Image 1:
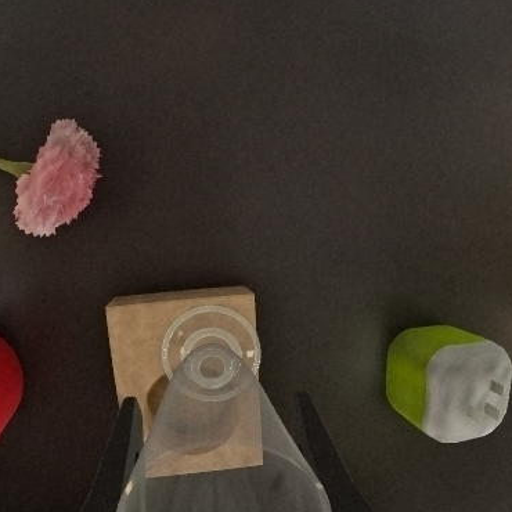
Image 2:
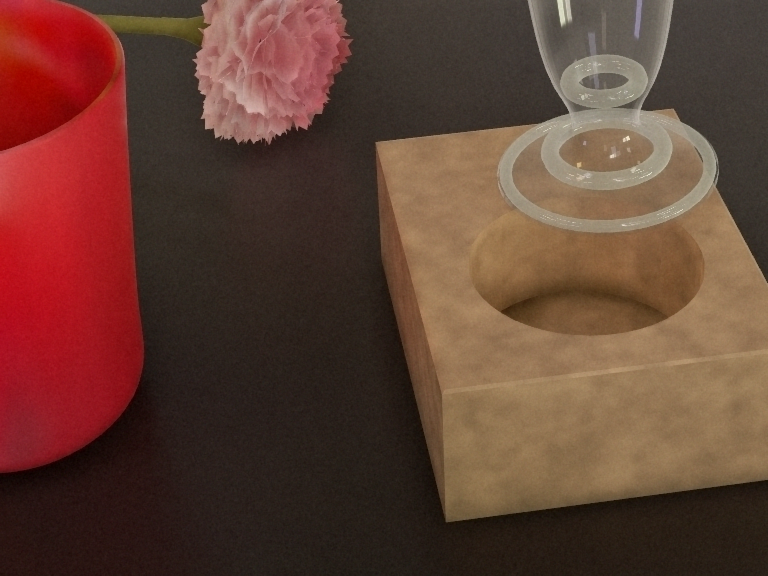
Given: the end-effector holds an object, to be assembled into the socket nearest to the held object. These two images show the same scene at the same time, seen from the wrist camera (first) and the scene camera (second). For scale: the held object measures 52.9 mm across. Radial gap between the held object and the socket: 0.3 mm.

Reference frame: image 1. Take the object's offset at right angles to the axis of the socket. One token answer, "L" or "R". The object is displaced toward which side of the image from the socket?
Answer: R
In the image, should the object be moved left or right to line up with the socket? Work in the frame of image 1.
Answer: Left
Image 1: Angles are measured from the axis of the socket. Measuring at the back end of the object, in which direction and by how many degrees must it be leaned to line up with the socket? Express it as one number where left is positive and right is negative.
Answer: -3°
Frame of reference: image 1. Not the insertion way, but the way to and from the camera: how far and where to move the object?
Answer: 31.2 mm farther from the camera
